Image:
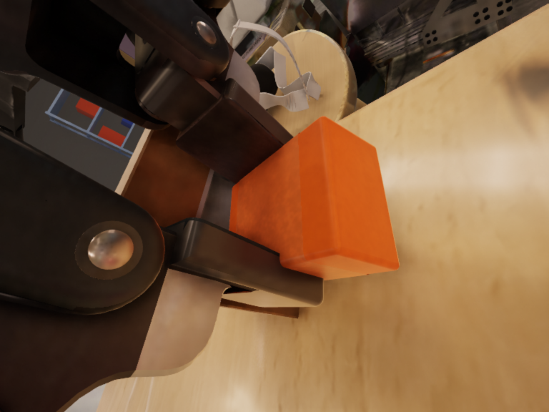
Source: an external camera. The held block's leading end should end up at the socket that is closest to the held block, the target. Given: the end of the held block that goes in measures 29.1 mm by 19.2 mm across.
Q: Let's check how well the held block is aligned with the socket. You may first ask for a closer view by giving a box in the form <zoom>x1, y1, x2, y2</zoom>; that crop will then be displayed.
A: <zoom>140, 50, 430, 340</zoom>
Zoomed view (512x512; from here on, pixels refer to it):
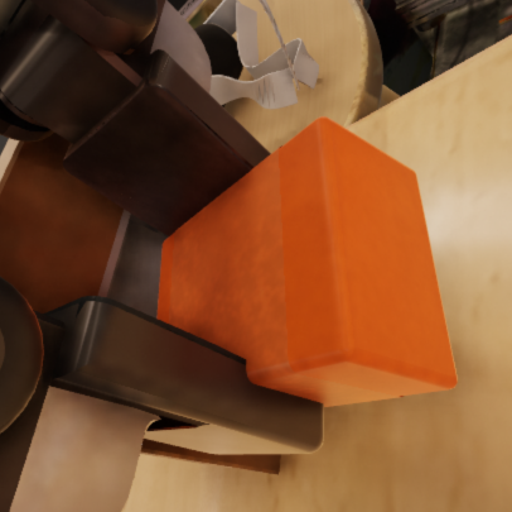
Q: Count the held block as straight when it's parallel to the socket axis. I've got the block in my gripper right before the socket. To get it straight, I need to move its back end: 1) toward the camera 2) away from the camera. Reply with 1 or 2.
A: 2
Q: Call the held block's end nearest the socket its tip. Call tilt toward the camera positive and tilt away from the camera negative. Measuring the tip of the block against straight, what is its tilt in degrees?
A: -3°
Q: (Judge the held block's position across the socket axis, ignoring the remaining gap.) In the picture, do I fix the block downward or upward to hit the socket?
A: Fix it upward in the picture.
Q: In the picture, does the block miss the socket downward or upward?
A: It misses downward in the picture.
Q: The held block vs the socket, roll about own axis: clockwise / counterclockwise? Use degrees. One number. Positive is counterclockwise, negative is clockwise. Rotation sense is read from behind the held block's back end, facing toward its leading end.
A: 7
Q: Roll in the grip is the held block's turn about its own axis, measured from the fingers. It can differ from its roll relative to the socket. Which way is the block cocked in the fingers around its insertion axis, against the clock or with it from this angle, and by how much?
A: Against the clock, 8°
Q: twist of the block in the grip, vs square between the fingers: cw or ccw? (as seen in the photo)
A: ccw
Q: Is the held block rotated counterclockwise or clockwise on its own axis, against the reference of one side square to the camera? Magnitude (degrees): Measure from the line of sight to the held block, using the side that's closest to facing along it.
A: Clockwise, 29°
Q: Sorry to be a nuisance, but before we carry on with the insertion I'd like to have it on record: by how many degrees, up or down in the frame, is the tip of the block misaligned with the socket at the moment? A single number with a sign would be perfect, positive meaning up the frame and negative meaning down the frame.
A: -6°
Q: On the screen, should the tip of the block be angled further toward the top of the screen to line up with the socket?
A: Yes
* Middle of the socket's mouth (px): [171, 279]
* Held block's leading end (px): [203, 326]
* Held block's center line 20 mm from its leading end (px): [282, 293]
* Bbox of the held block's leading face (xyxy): [146, 237, 247, 416]
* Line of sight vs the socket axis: 37°
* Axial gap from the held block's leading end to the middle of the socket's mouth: 7.1 mm
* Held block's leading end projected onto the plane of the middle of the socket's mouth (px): [180, 332]
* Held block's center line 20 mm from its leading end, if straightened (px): [292, 306]
